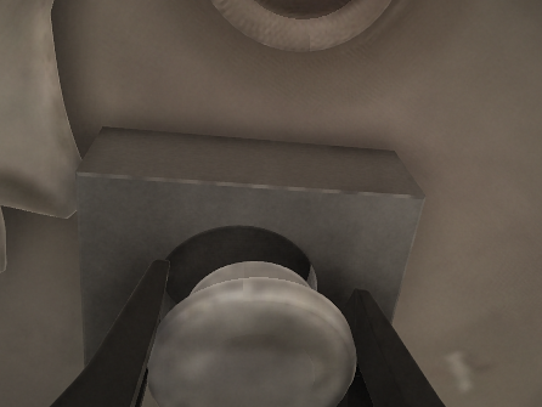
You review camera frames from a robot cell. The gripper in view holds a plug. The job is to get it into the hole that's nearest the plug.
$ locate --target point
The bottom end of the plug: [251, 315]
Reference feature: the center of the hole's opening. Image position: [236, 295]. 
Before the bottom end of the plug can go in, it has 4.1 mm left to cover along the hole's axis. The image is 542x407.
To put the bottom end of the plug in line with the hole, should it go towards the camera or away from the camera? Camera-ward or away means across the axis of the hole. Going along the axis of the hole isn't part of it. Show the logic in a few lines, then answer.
Leading end at [251, 315], hole at [236, 295]
Gap along the axis ≈ 4.1 mm
Pushed straight in, it lands at [251, 303]
Its miss has a component of 9.5 px away from the camera
Scale that way ≈ 3.44 px/mm
Offset = 9.5 / 3.44 = 2.8 mm
Answer: towards

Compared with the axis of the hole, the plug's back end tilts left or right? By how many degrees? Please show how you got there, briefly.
Leading end at [251, 315]
10 mm back along its center line: [252, 348]
If it were straight, that would be at [253, 347]
The difference has a component of 0.4 px left
At about 4.8 px/mm, that's 0.4 / 4.8 = 0.1 mm
Its back end leans asin(0.1 / 10) = 1° that way, so its leading end points right
Answer: 1° left

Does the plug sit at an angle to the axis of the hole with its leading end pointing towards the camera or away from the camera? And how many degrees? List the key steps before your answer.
Leading end at [251, 315]
10 mm back along its center line: [252, 348]
If it were straight, that would be at [253, 347]
The difference has a component of 0.7 px away from the camera
At about 3.61 px/mm, that's 0.7 / 3.61 = 0.2 mm
Its back end leans asin(0.2 / 10) = 1° that way, so its leading end points towards the camera
Answer: 1° towards

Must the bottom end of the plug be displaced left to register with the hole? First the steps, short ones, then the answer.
Leading end at [251, 315], hole at [236, 295]
Gap along the axis ≈ 4.1 mm
Pushed straight in, it lands at [251, 303]
Its miss has a component of 14.0 px right
Scale that way ≈ 4.35 px/mm
Offset = 14.0 / 4.35 = 3.2 mm
Answer: yes

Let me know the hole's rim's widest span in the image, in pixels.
164

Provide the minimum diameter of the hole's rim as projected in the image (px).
130

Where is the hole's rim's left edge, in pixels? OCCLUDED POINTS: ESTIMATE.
[153, 300]

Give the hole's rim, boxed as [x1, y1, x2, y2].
[153, 225, 317, 356]

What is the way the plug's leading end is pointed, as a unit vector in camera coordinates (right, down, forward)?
[-0.11, -0.45, 0.88]

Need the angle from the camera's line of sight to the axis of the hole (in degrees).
38

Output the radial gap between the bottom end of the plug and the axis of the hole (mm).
4.2

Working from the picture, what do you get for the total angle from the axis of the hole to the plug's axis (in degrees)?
1
